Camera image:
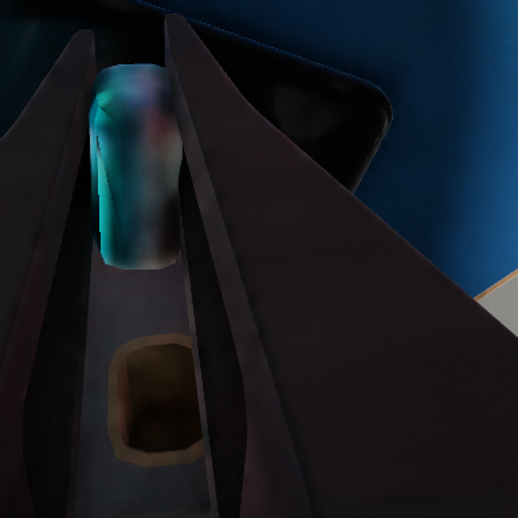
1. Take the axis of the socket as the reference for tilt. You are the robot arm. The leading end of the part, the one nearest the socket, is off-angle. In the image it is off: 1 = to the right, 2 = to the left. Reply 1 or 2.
2
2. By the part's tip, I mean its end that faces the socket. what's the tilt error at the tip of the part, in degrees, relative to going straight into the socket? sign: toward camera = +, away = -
+7°
